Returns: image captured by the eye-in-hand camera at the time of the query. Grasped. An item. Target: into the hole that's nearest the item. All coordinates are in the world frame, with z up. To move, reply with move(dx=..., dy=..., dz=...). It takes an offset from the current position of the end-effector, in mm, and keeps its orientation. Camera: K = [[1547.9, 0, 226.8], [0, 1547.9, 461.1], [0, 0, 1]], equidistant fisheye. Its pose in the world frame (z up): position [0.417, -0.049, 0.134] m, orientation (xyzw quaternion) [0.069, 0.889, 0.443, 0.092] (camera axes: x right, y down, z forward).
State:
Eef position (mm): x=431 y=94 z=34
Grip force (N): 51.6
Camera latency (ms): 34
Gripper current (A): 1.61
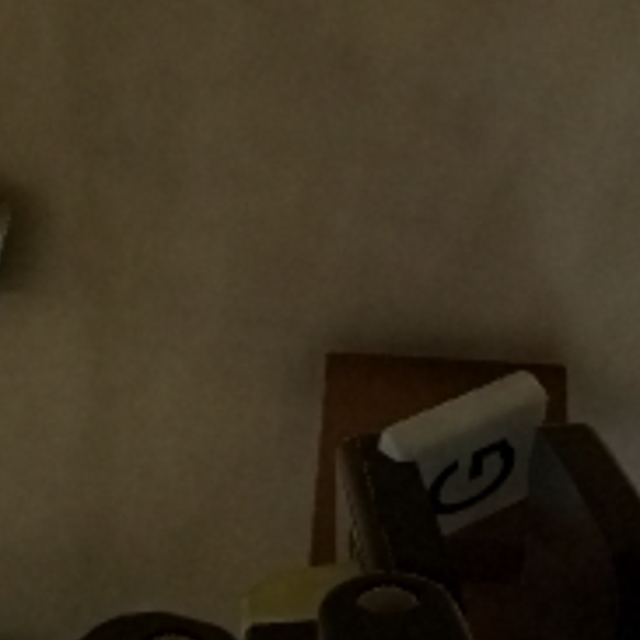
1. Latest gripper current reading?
1.61 A
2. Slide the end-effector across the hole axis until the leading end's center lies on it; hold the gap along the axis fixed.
move(dx=0, dy=0, dz=0)
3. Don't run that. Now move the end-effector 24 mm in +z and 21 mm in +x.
move(dx=21, dy=0, dz=24)
